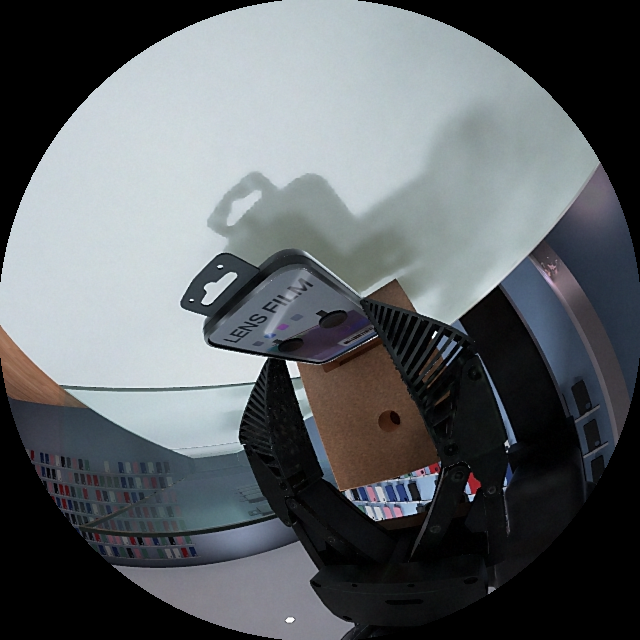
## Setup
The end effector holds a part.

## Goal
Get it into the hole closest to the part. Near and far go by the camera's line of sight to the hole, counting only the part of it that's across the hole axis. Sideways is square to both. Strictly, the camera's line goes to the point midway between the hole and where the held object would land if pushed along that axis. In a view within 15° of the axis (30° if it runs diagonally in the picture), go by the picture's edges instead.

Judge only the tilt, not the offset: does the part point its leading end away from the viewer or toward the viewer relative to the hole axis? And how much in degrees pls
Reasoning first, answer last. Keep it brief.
Leading end at (352, 343)
50 mm back along its center line: (307, 326)
If it were straight, that would be at (311, 321)
The difference has a component of 1.4 px away from the viewer
At about 1.69 px/mm, that's 1.4 / 1.69 = 0.8 mm
Its back end leans asin(0.8 / 50) = 1° that way, so its leading end points toward the viewer
So: Toward, 1 degree

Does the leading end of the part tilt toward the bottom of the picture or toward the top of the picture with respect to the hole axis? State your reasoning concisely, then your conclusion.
Leading end at (352, 343)
50 mm back along its center line: (307, 326)
If it were straight, that would be at (311, 321)
The difference has a component of 6.7 px toward the bottom of the picture
At about 2.14 px/mm, that's 6.7 / 2.14 = 3.1 mm
Its back end leans asin(3.1 / 50) = 4° that way, so its leading end points toward the top of the picture
So: Up

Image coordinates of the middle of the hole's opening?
(357, 345)

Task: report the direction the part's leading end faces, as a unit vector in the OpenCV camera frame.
[0.55, 0.24, 0.80]

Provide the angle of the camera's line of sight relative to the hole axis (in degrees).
24 degrees

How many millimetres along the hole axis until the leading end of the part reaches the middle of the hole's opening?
8.3 mm

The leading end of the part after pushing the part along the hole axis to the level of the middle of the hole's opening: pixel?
(357, 345)

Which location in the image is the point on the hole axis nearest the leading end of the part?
(352, 343)

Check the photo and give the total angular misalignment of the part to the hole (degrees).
4 degrees
